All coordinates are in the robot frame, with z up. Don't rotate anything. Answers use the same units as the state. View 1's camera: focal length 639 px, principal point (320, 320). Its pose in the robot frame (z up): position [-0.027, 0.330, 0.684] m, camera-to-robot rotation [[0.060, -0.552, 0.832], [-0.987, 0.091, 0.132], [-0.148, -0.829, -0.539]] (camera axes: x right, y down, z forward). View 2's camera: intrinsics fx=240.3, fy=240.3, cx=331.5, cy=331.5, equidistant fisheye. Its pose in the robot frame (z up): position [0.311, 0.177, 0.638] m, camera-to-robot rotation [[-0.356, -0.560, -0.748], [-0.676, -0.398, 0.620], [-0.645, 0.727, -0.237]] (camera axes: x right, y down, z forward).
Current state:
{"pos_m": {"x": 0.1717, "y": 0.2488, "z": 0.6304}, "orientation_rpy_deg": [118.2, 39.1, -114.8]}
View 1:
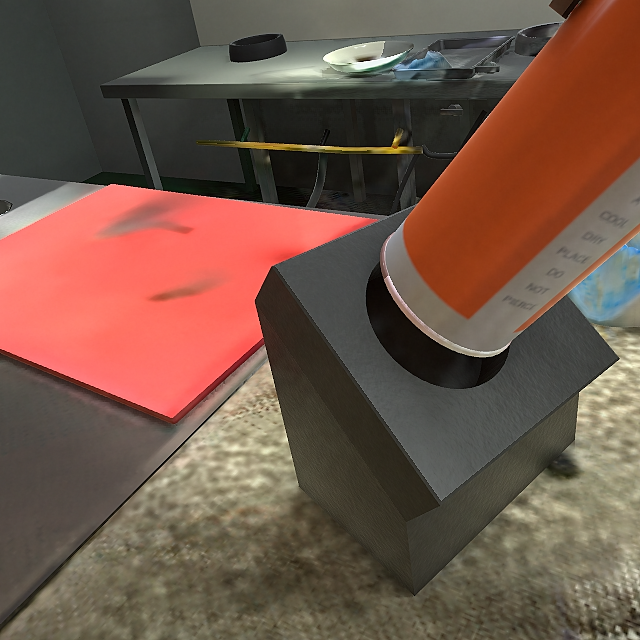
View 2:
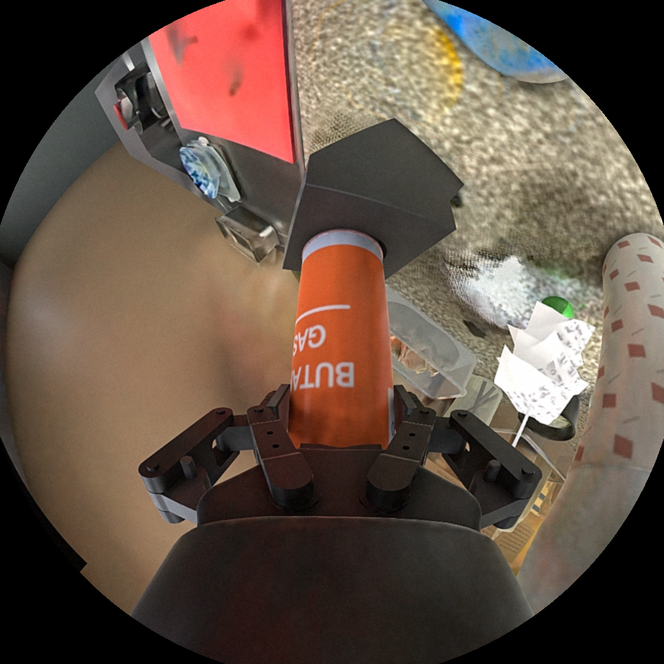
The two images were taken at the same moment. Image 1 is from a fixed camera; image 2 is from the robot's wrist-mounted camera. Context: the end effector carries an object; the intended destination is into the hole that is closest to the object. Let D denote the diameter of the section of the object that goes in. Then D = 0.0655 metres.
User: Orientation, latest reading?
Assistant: [118.2, 39.1, -114.8]
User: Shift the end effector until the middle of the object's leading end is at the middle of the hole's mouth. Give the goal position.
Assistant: {"x": 0.1691, "y": 0.2521, "z": 0.6214}
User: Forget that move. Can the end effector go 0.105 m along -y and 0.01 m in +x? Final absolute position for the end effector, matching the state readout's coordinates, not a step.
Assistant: {"x": 0.1817, "y": 0.1438, "z": 0.6304}
